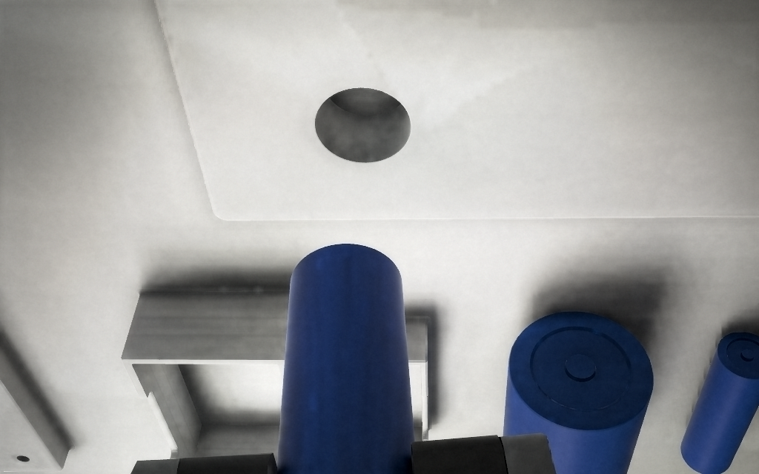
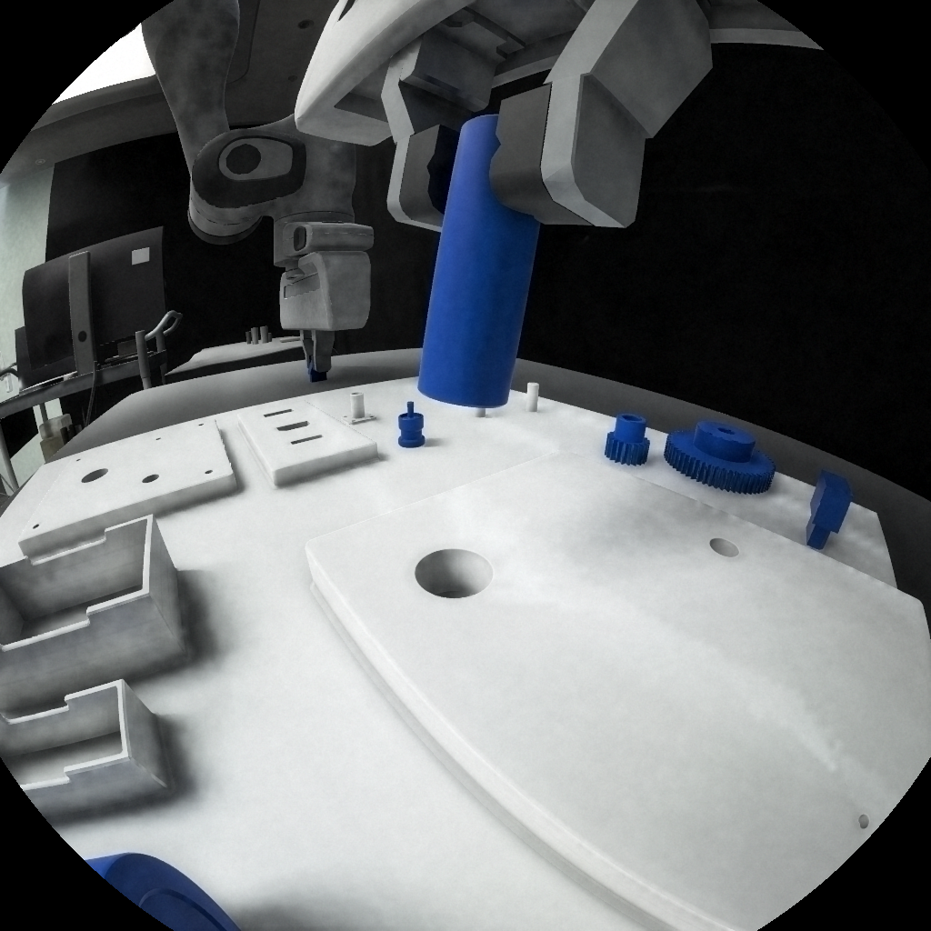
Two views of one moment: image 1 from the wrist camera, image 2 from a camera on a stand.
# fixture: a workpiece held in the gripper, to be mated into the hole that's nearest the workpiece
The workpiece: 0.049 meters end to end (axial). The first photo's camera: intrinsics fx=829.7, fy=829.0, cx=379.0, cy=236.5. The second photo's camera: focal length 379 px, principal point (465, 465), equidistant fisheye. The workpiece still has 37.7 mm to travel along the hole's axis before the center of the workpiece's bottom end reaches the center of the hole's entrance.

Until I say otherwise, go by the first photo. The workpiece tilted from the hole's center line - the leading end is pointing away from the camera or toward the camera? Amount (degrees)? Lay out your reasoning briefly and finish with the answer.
If it were straight, the workpiece would be seen about 51° from end-on
It's seen about 43° from end-on
Its back end leans 51 - 43 = 8° toward the camera, so its leading end points away from the camera
Final answer: Away, 8 degrees
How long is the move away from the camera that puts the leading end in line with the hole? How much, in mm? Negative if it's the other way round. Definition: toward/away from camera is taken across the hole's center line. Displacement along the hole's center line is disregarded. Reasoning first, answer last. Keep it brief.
The first photo: leading end at (346, 283), hole at (362, 127)
The second photo: leading end at (462, 396), hole at (454, 571)
Let g be the gap along the axis, d the offset away from the first photo's camera, and s the offset to the right in the first photo
s ≈ -0.6 mm
In the first photo it looks 22.6 mm out along the axis: 0.64 g + 0.77 d = 22.6
In the second photo it looks 30.0 mm out along the axis: 0.77 g - 0.33 d - 0.54 s = 30.0
Solving: g = 37.7 mm, d = -2.0 mm
Final answer: +2.0
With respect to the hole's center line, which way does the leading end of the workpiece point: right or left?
Left
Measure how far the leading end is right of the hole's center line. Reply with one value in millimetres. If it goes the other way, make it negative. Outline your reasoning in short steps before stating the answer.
Leading end at (346, 283), hole at (362, 127)
Gap along the axis ≈ 37.7 mm
Pushed straight in, it lands at (360, 118)
Its miss has a component of 3.3 px left
Scale that way ≈ 5.68 px/mm
Offset = 3.3 / 5.68 = 0.6 mm
Final answer: -0.6
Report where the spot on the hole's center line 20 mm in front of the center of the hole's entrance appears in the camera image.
(356, 207)
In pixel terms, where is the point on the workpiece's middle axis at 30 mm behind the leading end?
(346, 459)
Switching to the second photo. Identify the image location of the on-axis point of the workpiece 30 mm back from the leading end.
(490, 229)
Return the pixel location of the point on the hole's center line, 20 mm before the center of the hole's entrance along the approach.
(454, 489)
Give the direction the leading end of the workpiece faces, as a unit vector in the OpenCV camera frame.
[-0.16, 0.91, 0.38]
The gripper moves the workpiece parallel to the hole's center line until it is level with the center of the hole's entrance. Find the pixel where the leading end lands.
(460, 566)
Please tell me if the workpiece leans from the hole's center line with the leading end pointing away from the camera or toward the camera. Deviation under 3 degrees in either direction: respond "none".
none
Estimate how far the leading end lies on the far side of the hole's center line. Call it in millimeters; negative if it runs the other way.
+1.5
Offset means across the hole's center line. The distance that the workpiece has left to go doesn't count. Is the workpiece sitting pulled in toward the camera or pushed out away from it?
Pushed out away from the camera, 1.5 mm.
